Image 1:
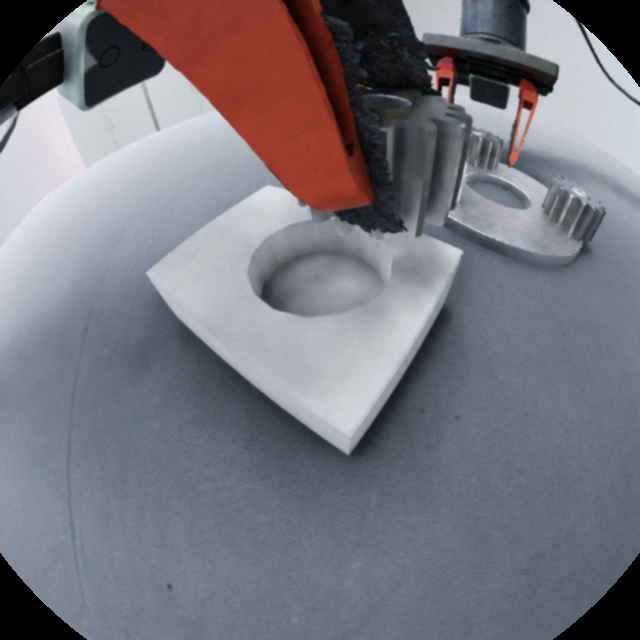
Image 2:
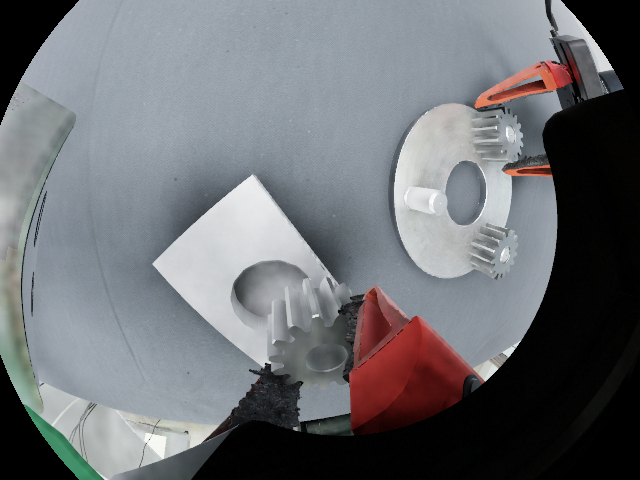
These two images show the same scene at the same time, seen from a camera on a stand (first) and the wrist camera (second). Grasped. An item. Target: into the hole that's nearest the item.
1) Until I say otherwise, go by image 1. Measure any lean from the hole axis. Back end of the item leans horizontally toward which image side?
Left
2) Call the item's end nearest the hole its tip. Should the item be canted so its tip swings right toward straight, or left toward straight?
Left
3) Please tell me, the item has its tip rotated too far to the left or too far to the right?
Too far to the right.
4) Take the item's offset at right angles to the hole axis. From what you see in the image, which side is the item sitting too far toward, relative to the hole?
The right
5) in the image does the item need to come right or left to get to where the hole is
left
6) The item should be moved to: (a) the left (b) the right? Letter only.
a
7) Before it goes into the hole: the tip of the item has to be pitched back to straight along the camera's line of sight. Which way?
Toward the lens
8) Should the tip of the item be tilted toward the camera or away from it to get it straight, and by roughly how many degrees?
Toward the camera, 4°
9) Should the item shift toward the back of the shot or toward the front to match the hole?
Toward the front
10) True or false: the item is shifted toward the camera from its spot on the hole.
False
